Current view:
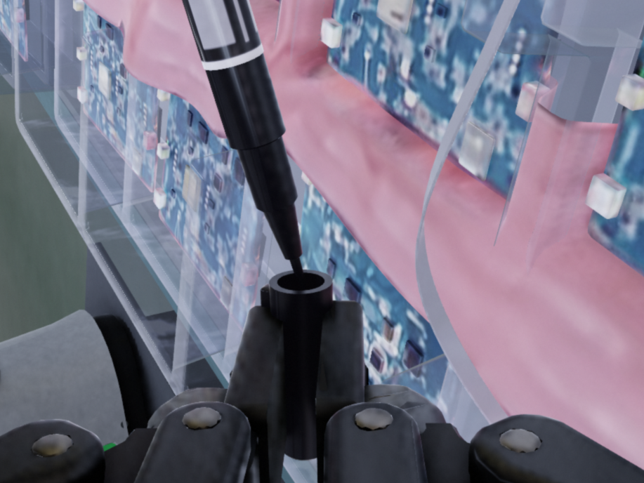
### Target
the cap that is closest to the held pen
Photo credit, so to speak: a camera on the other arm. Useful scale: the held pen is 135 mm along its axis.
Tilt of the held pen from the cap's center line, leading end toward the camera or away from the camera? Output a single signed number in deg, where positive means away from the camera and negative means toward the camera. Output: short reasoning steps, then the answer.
If it were straight, the held pen would be seen about 67° from end-on
It's seen about 64° from end-on
Its tail end leans 67 - 64 = 3° toward the camera, so its leading end points away from the camera
So: 3

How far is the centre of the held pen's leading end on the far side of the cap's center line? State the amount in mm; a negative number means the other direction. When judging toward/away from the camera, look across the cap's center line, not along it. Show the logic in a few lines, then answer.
Leading end at (300, 277), cap at (300, 281)
Gap along the axis ≈ 0.5 mm
Pushed straight in, it lands at (300, 280)
Its miss has a component of 1.1 px away from the camera
Scale that way ≈ 2.32 px/mm
Offset = 1.1 / 2.32 = 0.5 mm
So: 0.5

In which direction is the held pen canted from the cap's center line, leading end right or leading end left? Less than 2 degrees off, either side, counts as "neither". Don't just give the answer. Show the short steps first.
Leading end at (300, 277)
30 mm back along its center line: (251, 117)
If it were straight, that would be at (295, 107)
The difference has a component of 43.7 px left
At about 6.17 px/mm, that's 43.7 / 6.17 = 7.1 mm
Its tail end leans asin(7.1 / 30) = 14° that way, so its leading end points right
So: Right
